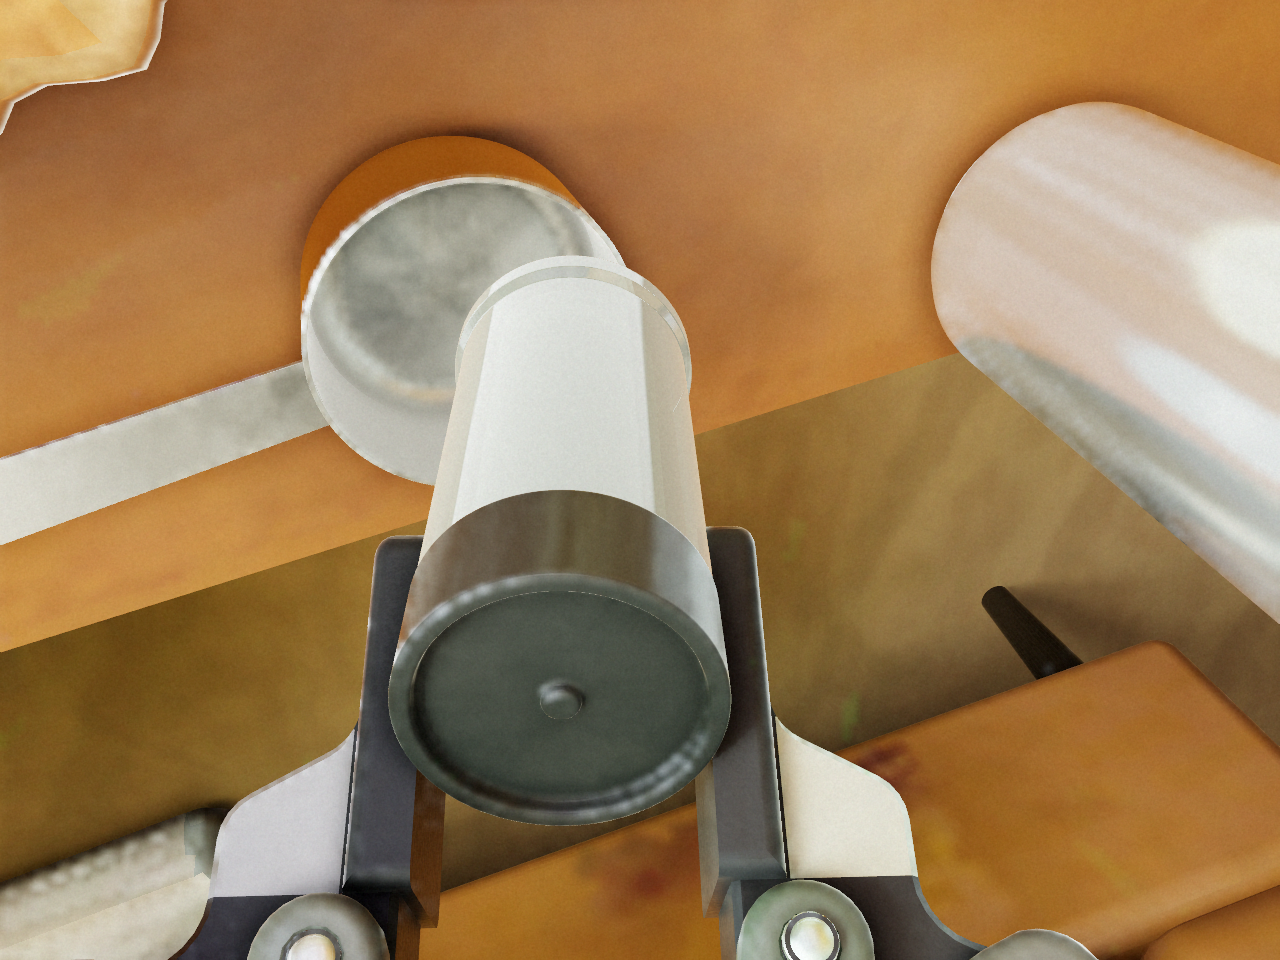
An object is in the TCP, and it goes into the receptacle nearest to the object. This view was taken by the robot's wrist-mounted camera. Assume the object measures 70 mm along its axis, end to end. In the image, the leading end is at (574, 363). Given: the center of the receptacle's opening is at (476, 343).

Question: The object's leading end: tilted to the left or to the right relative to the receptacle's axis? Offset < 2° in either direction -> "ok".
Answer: Right
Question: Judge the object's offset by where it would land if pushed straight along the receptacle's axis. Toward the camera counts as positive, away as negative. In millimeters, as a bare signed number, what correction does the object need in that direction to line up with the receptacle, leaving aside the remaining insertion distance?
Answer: -3.3
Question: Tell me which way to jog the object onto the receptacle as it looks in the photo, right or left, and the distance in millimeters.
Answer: Left, 12.2 millimeters
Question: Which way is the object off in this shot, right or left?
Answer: It's off to the right.
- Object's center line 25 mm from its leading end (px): (570, 455)
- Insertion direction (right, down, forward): [-0.27, -0.51, 0.82]
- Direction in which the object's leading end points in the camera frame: [-0.03, -0.54, 0.84]
